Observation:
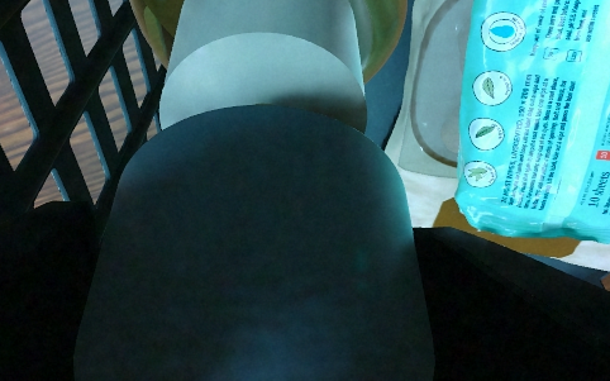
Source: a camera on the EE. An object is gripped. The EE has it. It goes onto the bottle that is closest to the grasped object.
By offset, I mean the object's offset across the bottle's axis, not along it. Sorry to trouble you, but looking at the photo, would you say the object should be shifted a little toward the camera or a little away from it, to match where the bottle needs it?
toward
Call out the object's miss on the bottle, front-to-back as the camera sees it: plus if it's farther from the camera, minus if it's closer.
+3 mm
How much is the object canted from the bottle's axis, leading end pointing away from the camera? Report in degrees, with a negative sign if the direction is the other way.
-1
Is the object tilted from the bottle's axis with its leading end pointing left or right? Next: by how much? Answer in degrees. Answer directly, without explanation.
0°
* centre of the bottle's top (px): (264, 127)
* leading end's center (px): (263, 216)
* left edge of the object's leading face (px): (117, 212)
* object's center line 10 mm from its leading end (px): (260, 287)
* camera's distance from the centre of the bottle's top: 7.8 cm
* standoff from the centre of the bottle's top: 13 mm
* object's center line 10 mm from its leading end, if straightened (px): (261, 287)
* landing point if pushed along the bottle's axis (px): (265, 144)
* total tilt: 1°
